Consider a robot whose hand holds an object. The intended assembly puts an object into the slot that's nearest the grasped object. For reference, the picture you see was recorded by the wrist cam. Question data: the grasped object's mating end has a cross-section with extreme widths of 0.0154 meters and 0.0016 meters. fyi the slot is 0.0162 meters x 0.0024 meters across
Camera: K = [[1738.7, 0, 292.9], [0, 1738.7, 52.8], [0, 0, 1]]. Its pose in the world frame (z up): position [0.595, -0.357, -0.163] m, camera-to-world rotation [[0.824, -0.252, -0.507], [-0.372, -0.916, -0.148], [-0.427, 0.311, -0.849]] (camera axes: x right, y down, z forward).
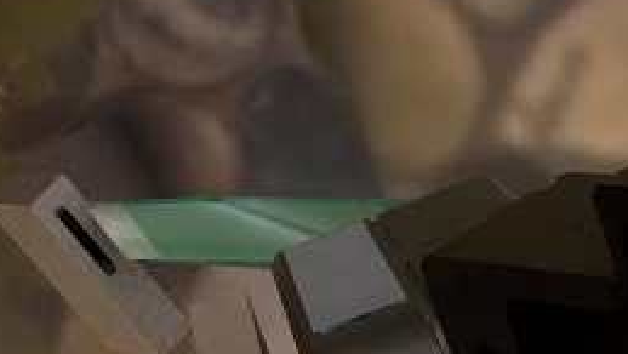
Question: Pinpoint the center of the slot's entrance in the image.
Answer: [86, 240]

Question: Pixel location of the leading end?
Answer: [107, 230]

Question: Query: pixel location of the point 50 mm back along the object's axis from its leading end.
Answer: [228, 235]

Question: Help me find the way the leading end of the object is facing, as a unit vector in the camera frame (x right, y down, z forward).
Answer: [-0.53, 0.07, 0.84]

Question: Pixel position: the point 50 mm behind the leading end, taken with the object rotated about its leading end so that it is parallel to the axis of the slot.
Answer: [214, 239]

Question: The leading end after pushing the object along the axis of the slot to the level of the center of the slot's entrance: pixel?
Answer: [102, 229]

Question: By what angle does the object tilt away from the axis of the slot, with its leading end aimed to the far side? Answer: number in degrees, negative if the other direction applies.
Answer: -3

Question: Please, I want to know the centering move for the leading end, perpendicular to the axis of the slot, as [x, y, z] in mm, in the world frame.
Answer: [-2.2, -0.5, 3.6]

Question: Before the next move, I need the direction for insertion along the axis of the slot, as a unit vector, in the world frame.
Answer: [-0.85, 0.00, -0.52]

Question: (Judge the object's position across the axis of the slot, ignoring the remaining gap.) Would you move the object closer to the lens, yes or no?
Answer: Yes

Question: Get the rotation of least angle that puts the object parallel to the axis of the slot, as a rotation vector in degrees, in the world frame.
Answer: [0, -3, 1]

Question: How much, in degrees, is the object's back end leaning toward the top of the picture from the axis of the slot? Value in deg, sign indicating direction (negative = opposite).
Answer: +1

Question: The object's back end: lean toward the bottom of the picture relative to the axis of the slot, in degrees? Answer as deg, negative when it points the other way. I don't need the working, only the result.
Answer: -1
